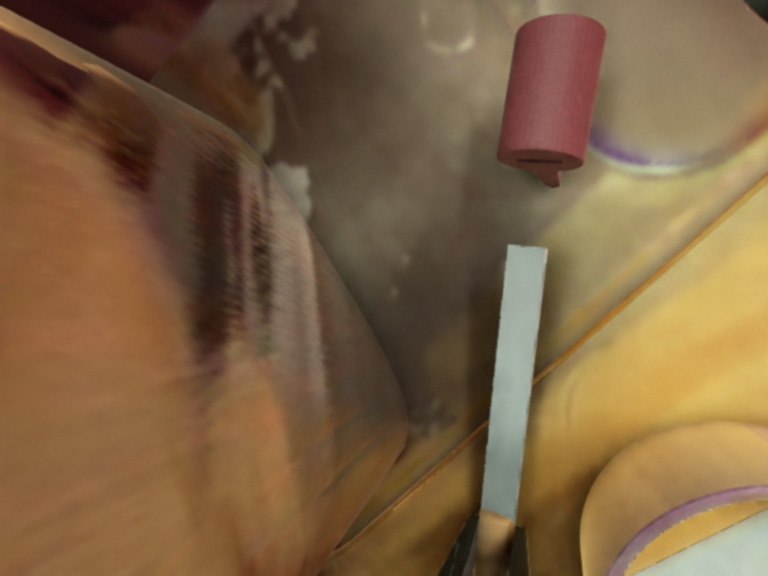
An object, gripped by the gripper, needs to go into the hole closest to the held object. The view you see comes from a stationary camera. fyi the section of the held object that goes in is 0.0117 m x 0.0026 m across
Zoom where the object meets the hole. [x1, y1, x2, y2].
[380, 120, 680, 420]
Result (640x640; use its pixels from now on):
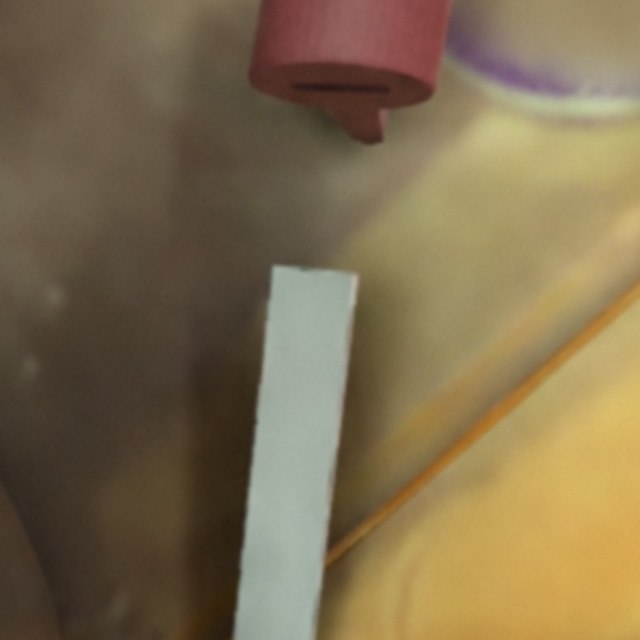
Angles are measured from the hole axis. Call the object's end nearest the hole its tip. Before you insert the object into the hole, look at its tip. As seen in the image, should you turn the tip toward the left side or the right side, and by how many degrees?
The right side, 3 degrees
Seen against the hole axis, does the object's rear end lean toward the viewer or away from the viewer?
away
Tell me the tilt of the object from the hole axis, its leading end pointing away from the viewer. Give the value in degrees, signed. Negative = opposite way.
-9
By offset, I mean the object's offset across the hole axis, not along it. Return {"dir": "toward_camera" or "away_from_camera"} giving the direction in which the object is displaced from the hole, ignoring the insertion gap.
{"dir": "away_from_camera"}
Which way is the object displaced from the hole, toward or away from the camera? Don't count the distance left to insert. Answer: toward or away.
away
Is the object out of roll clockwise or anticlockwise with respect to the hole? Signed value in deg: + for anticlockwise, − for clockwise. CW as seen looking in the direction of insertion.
2
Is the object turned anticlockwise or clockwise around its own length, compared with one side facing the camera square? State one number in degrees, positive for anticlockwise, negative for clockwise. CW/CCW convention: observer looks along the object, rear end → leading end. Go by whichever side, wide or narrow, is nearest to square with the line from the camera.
12
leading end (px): [314, 268]
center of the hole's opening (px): [338, 87]
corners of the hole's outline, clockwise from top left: [288, 82], [386, 85], [389, 93], [293, 89]
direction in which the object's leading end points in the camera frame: [0.06, -0.98, -0.19]
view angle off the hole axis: 76°
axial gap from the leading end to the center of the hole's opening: 24.6 mm
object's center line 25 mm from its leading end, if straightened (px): [285, 444]
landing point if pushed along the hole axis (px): [344, 92]
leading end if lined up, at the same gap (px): [308, 266]
